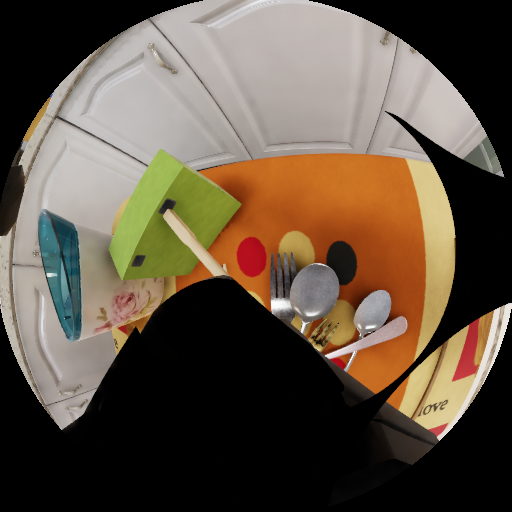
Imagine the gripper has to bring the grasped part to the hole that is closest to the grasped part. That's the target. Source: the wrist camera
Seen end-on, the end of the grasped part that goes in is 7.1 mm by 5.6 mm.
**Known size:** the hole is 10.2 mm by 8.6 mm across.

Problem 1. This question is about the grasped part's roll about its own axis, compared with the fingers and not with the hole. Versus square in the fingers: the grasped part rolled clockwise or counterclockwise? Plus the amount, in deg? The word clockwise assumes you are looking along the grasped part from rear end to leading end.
Hard to tell from this view: somewhere between 6.0° clockwise and 26.0° counterclockwise. A closer look or another angle would help.
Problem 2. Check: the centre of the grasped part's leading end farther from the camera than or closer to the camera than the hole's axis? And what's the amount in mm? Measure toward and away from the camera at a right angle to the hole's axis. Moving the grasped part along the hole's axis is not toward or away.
farther, 2 mm
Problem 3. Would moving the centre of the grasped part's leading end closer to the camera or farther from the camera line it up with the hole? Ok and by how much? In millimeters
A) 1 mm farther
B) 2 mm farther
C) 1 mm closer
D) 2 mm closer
D
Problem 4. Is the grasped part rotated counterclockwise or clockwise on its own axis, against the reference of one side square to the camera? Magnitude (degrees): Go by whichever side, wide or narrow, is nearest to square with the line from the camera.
Can't tell exactly from this view: somewhere between 16.0° counterclockwise and 47.0° counterclockwise. I'd look again from closer, or from another side.
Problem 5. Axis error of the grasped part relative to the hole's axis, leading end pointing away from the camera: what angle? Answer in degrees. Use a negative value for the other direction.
-0.4
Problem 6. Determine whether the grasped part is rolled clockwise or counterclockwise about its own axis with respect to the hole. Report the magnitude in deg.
Can't tell exactly from this view: probably between 23.0° clockwise and 9.0° counterclockwise. I'd look again from closer, or from another side.
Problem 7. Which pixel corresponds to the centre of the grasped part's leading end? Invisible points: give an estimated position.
(167, 212)
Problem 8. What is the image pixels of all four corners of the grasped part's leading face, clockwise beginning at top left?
(167, 207), (173, 209), (167, 218), (161, 216)
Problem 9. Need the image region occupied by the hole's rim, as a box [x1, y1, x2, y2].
[158, 198, 176, 214]
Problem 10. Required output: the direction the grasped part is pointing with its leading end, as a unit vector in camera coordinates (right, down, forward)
[-0.70, -0.66, 0.26]
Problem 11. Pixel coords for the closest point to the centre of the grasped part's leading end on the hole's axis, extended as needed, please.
(169, 209)
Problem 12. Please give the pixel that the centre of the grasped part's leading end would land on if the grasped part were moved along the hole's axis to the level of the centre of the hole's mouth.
(165, 211)
